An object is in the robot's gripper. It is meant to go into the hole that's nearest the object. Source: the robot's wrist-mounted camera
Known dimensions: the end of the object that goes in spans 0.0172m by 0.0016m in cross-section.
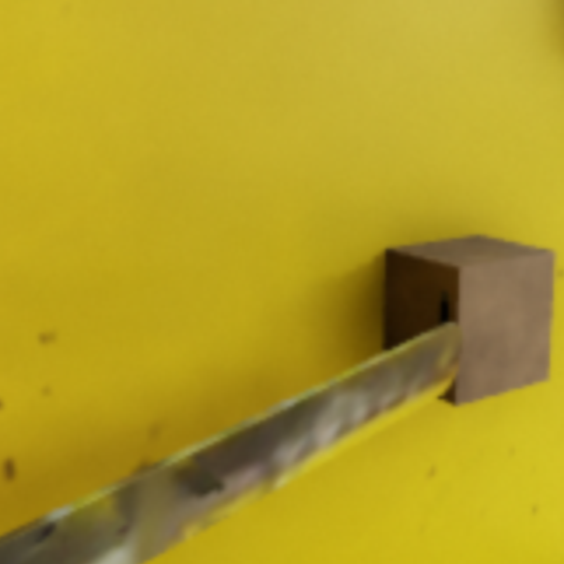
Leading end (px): (458, 351)
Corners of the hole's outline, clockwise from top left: (440, 300), (448, 302), (446, 380), (438, 377)
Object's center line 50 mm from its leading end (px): (312, 427)
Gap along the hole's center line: 2 mm
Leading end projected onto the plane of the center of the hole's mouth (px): (465, 350)
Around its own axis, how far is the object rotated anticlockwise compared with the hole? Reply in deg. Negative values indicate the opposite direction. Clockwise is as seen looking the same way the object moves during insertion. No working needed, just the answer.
-11.1
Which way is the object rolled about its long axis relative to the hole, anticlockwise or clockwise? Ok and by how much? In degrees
Clockwise, 11.1°
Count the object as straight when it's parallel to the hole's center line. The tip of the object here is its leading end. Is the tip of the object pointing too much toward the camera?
No
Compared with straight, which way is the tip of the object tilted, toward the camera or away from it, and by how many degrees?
Away from the camera, 12.9°
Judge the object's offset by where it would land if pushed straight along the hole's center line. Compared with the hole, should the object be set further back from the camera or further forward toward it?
Further back
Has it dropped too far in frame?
Yes
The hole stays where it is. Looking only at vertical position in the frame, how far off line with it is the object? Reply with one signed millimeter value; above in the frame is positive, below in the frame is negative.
-3 mm
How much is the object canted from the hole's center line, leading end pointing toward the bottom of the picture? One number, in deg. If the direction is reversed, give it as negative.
-8.2
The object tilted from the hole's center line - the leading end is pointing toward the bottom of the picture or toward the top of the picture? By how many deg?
Up, 8.2°
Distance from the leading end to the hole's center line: 7 mm
